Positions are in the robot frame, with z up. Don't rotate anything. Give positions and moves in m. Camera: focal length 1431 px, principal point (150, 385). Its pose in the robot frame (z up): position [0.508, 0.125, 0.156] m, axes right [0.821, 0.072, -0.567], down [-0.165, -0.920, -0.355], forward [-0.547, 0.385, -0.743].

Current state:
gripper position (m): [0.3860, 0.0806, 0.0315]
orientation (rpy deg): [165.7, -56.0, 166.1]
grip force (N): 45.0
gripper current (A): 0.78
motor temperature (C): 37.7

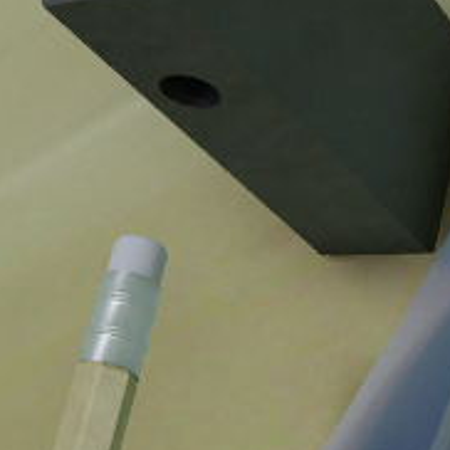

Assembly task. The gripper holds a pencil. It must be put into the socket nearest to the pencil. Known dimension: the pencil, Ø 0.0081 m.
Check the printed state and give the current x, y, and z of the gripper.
[0.3860, 0.0806, 0.0315]

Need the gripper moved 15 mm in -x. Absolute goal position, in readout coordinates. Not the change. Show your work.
Now at [0.3860, 0.0806, 0.0315]
Move by [-0.0150, 0.0000, 0.0000]
x: 0.3860 - 0.0150 = 0.3710
y: 0.0806 + 0.0000 = 0.0806
z: 0.0315 + 0.0000 = 0.0315
Answer: [0.3710, 0.0806, 0.0315]

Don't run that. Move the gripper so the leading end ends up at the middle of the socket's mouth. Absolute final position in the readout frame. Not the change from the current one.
[0.3886, 0.1056, 0.0273]
